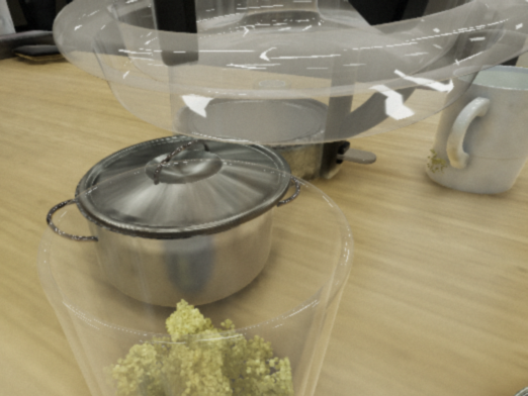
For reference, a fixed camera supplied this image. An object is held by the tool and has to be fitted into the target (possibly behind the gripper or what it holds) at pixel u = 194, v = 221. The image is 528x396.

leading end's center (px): x=278, y=68
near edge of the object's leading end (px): x=300, y=149
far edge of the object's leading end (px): x=266, y=26
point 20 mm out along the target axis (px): x=190, y=155
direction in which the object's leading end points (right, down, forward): [0.08, 0.74, 0.67]
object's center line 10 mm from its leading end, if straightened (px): x=281, y=17
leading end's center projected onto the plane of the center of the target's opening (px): x=268, y=214
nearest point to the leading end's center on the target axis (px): x=184, y=75
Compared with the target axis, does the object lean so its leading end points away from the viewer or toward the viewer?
away
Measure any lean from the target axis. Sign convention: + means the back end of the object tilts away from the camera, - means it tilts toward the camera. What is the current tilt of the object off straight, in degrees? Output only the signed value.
-6
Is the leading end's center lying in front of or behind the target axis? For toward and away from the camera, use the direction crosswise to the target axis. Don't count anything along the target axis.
behind
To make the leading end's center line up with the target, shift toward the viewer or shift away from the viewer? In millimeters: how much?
3.8 mm toward
